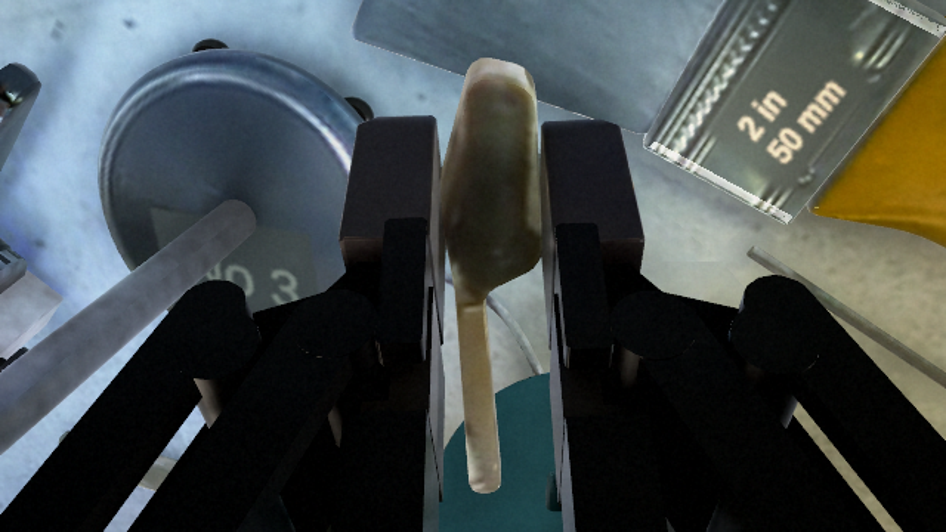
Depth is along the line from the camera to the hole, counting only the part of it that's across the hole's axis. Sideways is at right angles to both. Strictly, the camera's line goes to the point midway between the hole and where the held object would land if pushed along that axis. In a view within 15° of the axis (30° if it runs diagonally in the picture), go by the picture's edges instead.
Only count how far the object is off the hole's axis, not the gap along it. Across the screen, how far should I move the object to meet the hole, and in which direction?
11.2 mm to the right
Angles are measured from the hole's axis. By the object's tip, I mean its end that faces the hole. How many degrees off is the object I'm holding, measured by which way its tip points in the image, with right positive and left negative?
-13.7°
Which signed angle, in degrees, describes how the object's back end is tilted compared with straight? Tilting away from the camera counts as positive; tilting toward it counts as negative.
+9.8°
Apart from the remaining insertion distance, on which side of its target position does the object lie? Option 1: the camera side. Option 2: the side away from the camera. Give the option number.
1
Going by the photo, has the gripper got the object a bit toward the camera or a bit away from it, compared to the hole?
A bit toward the camera, 7.0 mm.
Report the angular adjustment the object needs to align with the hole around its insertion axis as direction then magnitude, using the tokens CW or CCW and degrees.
CW 9.3
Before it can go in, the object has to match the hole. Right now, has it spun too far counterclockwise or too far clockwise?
counterclockwise
